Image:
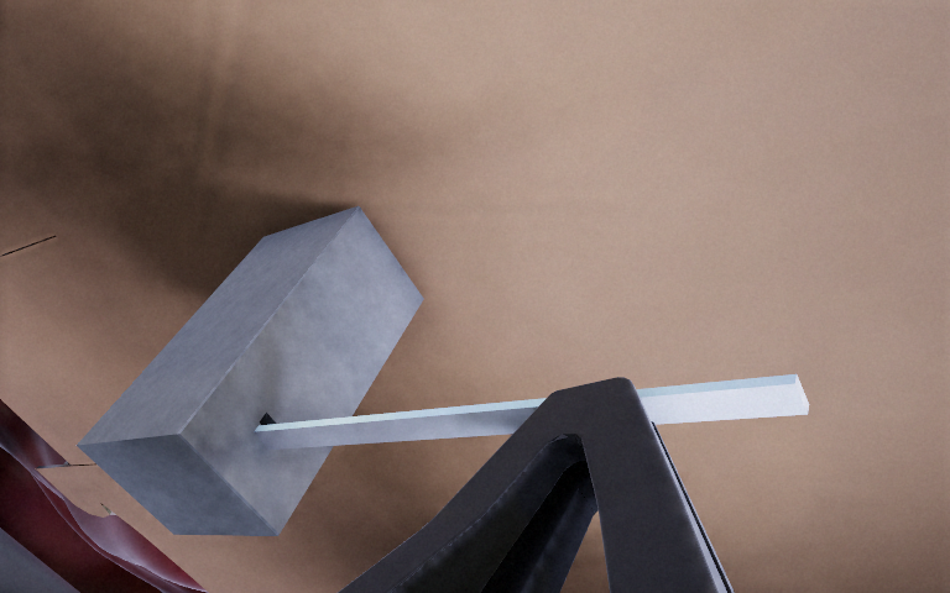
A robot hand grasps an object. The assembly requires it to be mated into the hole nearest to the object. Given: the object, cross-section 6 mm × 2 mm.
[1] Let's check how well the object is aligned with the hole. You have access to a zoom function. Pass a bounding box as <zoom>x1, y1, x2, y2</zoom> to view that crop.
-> <zoom>220, 380, 370, 530</zoom>
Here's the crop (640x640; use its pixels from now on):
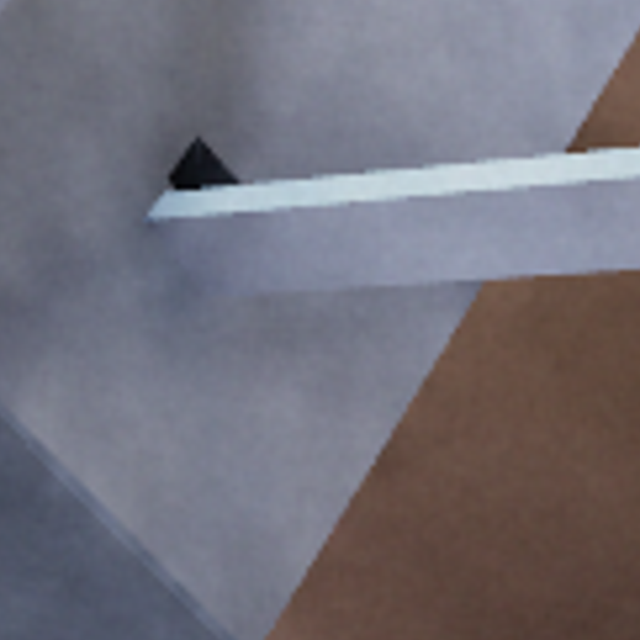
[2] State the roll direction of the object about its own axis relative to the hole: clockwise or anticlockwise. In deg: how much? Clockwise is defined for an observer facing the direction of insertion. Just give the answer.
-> clockwise, 3 deg
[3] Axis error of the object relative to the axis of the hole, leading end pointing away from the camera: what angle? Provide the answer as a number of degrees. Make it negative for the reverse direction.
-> +1
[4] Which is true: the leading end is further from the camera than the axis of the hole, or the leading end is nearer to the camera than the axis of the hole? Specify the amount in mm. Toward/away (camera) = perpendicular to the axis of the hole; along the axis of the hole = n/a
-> nearer, 2.7 mm
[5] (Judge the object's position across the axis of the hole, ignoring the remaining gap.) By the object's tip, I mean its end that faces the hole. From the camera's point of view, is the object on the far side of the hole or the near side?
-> The near side
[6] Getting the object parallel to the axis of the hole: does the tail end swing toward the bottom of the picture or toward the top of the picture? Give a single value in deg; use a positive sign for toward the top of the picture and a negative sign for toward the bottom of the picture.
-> +1
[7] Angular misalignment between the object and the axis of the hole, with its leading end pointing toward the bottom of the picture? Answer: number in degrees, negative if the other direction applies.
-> -1
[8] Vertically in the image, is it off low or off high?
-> Low
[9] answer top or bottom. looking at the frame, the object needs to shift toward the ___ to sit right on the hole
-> top
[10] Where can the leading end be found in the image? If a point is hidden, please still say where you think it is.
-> (186, 245)
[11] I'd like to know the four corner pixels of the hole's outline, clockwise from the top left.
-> (197, 135), (275, 221), (245, 265), (166, 178)
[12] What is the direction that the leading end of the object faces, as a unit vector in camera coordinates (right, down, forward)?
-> [-0.79, 0.16, 0.59]
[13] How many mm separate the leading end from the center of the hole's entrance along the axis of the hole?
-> 0.2 mm
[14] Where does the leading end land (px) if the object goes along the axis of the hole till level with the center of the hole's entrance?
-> (184, 245)
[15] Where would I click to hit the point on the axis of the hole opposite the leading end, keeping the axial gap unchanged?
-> (223, 200)
